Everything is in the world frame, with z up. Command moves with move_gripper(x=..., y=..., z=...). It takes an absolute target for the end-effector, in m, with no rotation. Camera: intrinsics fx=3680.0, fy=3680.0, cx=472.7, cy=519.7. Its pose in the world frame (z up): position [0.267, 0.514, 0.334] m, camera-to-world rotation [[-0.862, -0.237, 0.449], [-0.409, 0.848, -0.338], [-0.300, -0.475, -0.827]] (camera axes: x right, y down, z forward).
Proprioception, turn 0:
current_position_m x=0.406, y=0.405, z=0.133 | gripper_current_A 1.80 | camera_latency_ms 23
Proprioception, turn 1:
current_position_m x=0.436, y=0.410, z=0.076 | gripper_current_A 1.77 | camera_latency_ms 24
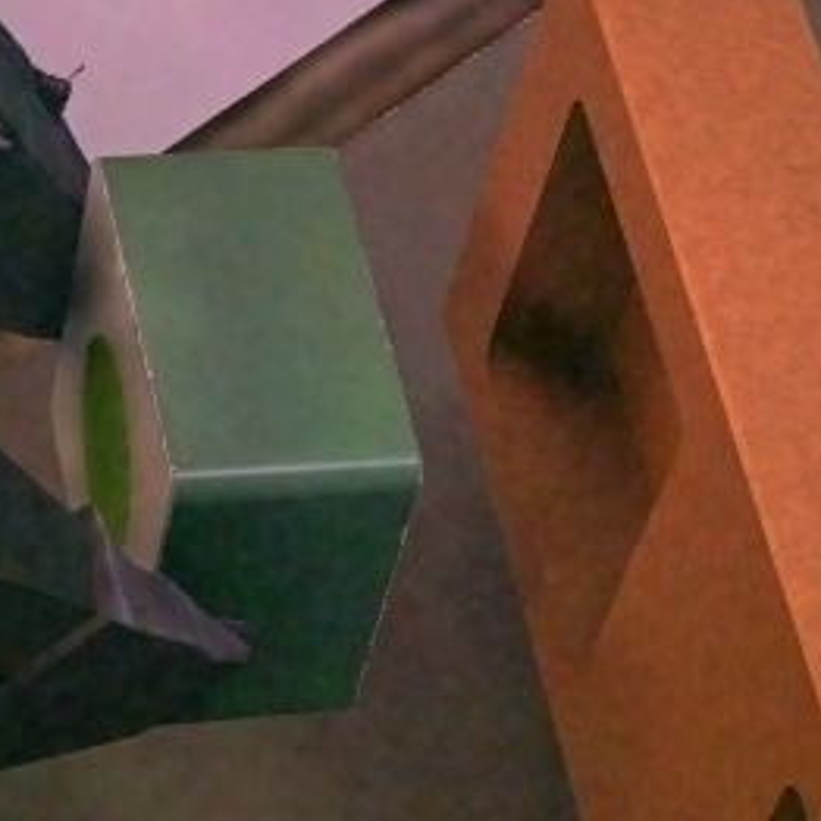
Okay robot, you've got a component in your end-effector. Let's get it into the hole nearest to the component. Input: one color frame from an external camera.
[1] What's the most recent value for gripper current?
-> 1.77 A
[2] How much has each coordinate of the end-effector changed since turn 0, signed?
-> x=0.030, y=0.005, z=-0.057
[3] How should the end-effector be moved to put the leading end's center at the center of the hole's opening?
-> move_gripper(x=0.421, y=0.397, z=0.068)
